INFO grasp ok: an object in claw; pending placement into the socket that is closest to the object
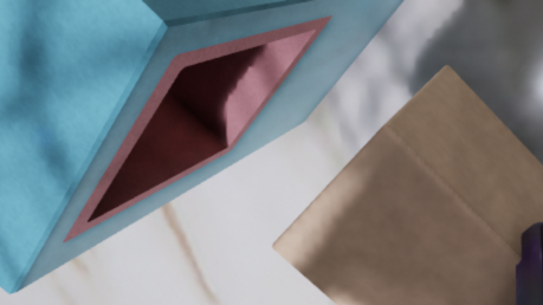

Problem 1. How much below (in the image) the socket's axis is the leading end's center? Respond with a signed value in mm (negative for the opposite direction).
-19.0
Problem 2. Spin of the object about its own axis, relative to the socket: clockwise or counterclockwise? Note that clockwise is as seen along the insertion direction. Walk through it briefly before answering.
Across its leading end, its midline runs from (316, 200) to (421, 88)
Matched to the socket, that would run from (315, 201) to (422, 87)
So it's rolled about 2° counterclockwise
So: counterclockwise
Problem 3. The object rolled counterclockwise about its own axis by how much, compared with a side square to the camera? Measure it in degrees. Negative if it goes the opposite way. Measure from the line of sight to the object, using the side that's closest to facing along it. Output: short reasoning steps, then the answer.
Across its leading end, its midline runs from (316, 200) to (421, 88)
Square to the camera, that would run from (303, 212) to (425, 84)
So it's rolled about 30° counterclockwise
So: 30
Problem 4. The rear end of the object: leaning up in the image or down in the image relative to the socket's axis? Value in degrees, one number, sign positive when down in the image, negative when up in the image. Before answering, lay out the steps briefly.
Leading end at (364, 148)
30 mm back along its center line: (453, 235)
If it were straight, that would be at (453, 237)
The difference has a component of 1.8 px up in the image
At about 4.05 px/mm, that's 1.8 / 4.05 = 0.4 mm
Its rear end leans asin(0.4 / 30) = 1° that way, so its leading end points down in the image
So: -1
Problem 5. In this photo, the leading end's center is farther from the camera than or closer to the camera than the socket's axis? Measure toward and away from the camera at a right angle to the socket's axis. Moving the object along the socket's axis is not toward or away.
farther
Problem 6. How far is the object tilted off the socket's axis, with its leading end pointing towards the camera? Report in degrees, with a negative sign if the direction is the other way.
2
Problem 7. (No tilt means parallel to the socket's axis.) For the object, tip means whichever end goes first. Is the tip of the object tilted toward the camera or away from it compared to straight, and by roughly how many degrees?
Toward the camera, 2°
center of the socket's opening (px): (211, 117)
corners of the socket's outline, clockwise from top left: (182, 67), (316, 29), (228, 147), (85, 223)
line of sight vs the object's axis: 89°
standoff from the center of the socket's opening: 27.5 mm
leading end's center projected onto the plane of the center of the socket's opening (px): (276, 60)
